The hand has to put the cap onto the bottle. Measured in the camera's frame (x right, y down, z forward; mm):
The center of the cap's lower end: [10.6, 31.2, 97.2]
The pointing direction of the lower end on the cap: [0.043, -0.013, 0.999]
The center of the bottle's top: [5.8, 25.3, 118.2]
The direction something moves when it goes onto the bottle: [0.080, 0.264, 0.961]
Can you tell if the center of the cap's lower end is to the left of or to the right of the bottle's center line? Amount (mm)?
6.2 mm right

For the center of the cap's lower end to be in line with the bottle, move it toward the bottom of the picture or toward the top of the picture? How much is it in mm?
11.2 mm up

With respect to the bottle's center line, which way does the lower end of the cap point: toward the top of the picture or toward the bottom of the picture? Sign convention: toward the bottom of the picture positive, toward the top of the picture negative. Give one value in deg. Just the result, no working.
-16
